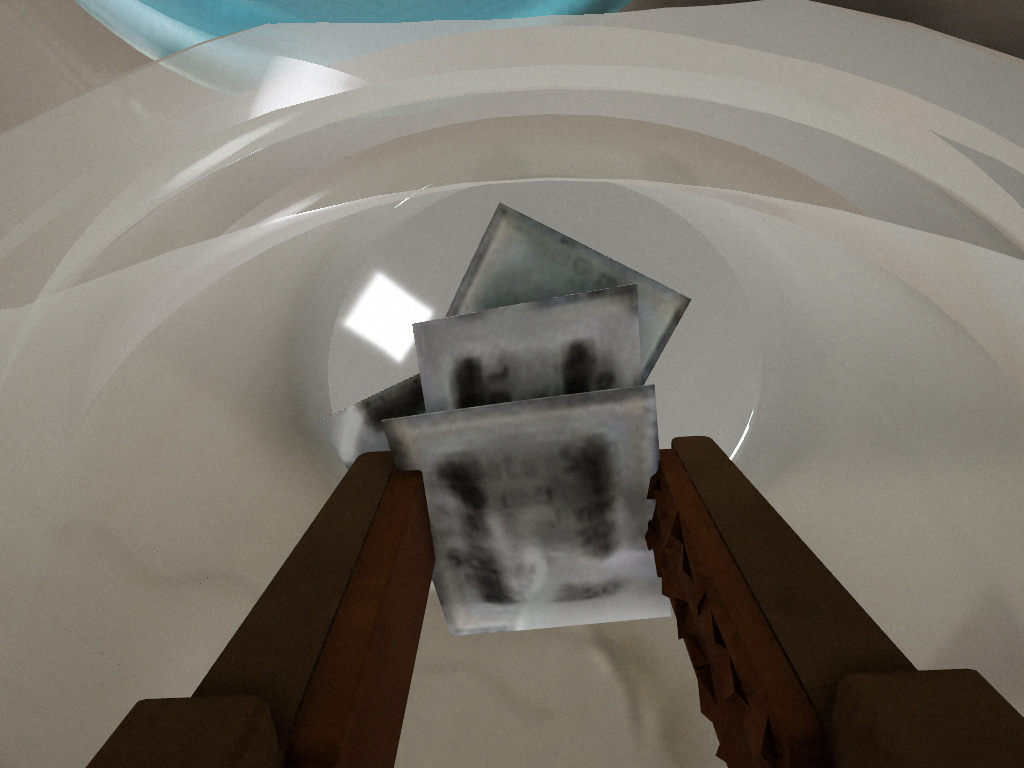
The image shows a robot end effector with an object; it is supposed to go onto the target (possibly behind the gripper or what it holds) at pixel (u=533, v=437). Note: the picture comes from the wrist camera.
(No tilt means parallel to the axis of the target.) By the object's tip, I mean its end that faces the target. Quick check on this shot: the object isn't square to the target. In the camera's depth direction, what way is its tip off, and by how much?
Toward the camera, 8°

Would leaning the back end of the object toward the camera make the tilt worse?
No

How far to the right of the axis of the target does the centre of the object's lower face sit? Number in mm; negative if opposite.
0.3

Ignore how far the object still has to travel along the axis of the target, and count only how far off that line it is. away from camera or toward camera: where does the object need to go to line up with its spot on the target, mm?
toward camera, 6.5 mm

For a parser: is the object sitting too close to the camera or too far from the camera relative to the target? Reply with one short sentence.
It is too far from the camera.

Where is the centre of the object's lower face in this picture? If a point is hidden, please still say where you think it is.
[538, 515]

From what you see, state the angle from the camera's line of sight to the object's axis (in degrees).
39

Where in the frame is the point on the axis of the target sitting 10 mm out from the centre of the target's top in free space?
[534, 476]

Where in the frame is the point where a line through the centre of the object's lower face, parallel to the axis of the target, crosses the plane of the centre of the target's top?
[537, 486]
